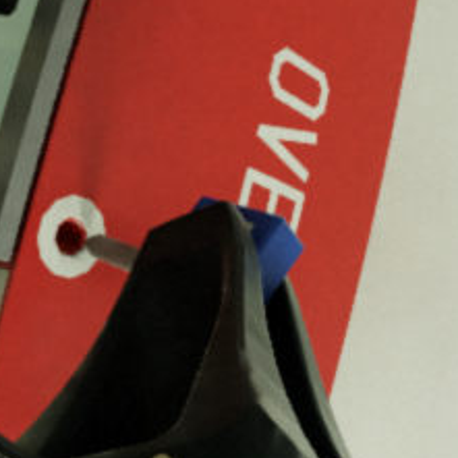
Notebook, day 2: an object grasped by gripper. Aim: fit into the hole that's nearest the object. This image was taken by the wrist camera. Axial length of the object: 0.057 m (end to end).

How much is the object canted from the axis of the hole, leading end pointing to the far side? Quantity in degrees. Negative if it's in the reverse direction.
+3
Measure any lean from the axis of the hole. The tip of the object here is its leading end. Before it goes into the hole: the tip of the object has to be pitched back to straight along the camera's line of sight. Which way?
Toward the lens
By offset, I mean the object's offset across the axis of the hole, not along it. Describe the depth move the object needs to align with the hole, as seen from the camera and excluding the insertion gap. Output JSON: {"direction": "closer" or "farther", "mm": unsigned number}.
{"direction": "closer", "mm": 3.5}
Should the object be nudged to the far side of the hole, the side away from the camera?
No
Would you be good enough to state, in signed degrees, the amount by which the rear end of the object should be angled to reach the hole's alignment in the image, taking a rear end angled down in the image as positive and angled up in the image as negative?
-6°
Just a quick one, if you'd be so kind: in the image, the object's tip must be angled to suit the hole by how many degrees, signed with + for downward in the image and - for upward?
+6°
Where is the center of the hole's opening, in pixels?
x=72, y=236
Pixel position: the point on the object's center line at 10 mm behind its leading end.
x=110, y=250
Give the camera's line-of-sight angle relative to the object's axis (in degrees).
35
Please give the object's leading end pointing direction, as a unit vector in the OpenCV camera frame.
[-0.60, -0.22, 0.77]
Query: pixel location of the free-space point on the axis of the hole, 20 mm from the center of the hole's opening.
x=123, y=246
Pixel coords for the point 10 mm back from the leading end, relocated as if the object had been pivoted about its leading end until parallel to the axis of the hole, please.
x=112, y=246
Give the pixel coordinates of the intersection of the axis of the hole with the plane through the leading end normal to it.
x=76, y=237
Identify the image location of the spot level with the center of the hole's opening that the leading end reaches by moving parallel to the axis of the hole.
x=83, y=240
